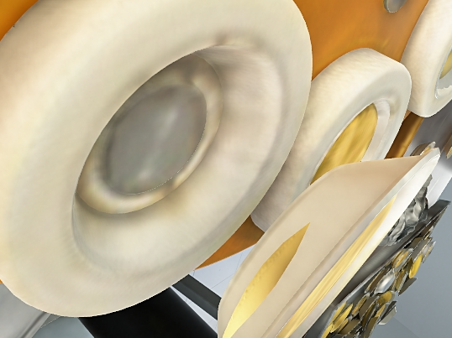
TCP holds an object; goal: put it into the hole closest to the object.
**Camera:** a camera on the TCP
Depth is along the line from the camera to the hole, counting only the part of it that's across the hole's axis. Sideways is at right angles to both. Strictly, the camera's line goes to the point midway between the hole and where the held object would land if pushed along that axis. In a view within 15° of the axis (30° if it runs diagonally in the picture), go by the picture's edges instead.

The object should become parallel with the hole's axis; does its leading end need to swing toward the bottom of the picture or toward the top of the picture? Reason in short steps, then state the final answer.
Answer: Leading end at [287, 242]
10 mm back along its center line: [319, 270]
If it were straight, that would be at [320, 268]
The difference has a component of 1.6 px toward the bottom of the picture
At about 4.35 px/mm, that's 1.6 / 4.35 = 0.4 mm
Its rear end leans asin(0.4 / 10) = 2° that way, so its leading end points toward the top of the picture
Answer: down

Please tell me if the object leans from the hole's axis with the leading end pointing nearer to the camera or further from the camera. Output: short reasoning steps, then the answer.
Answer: Leading end at [287, 242]
10 mm back along its center line: [319, 270]
If it were straight, that would be at [320, 268]
The difference has a component of 0.9 px further from the camera
At about 0.91 px/mm, that's 0.9 / 0.91 = 1.0 mm
Its rear end leans asin(1.0 / 10) = 6° that way, so its leading end points nearer to the camera
Answer: nearer

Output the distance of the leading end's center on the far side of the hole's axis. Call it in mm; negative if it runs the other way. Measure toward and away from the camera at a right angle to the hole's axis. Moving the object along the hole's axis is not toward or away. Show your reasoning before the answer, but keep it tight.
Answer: Leading end at [287, 242], hole at [191, 166]
Gap along the axis ≈ 34.5 mm
Pushed straight in, it lands at [190, 165]
Its miss has a component of 1.8 px nearer to the camera
Scale that way ≈ 1.97 px/mm
Offset = 1.8 / 1.97 = 0.9 mm
Answer: -0.9
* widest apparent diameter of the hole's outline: 265 px
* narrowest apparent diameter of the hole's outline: 145 px
